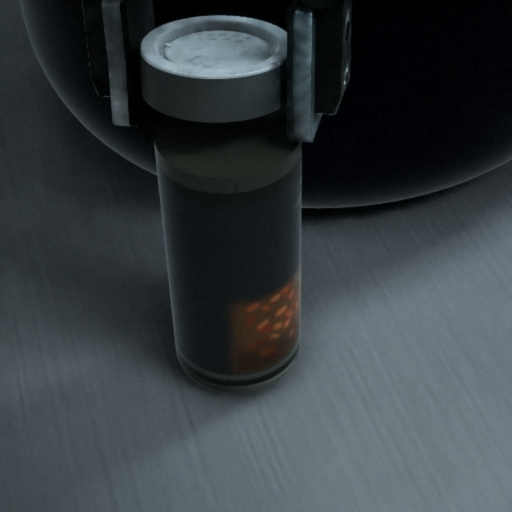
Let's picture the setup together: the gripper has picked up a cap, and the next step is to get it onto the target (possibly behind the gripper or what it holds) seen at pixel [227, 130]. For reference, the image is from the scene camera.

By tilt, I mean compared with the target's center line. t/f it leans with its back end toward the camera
false

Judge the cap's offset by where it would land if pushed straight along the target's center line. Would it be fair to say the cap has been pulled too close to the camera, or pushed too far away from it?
pushed

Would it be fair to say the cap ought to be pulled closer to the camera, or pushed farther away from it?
pulled

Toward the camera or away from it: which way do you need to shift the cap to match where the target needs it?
Toward

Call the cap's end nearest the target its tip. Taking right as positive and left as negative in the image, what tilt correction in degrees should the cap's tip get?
3°

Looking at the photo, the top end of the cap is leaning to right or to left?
right

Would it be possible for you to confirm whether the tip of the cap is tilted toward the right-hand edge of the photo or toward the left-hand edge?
It is tilted toward the left-hand edge.

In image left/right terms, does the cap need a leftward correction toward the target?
No
